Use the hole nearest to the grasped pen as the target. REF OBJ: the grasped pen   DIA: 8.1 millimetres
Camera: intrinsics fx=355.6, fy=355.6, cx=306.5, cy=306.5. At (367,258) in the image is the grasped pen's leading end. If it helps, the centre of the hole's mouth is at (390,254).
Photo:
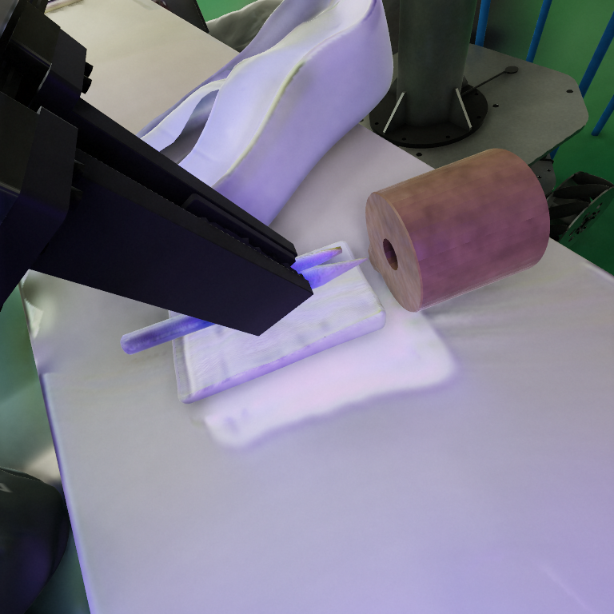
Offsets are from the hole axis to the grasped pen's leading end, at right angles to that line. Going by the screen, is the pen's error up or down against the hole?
The error is up on the screen.
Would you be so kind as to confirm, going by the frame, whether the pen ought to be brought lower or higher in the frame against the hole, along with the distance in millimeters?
Lower, 1.8 mm
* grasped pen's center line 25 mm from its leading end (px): (307,280)
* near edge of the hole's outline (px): (395,252)
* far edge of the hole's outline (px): (385,256)
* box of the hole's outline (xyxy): [383, 238, 397, 270]
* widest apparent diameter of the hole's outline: 34 px
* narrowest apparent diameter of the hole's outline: 10 px
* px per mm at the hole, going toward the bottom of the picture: 2.5
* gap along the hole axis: 9.3 mm
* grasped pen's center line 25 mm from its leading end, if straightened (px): (307,281)
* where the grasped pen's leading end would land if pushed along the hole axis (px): (389,250)
